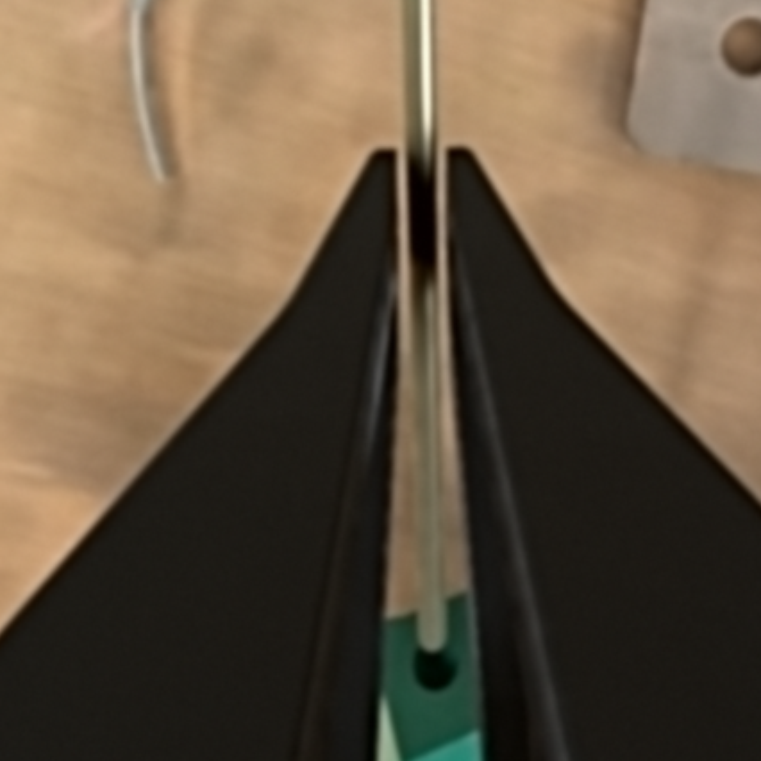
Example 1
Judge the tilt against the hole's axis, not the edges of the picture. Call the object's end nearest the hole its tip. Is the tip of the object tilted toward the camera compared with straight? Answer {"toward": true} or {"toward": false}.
{"toward": true}
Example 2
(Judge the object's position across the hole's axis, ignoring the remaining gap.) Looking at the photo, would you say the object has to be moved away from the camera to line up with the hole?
Yes
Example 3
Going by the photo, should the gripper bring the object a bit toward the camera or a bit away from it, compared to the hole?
A bit away from the camera, 1.7 mm.
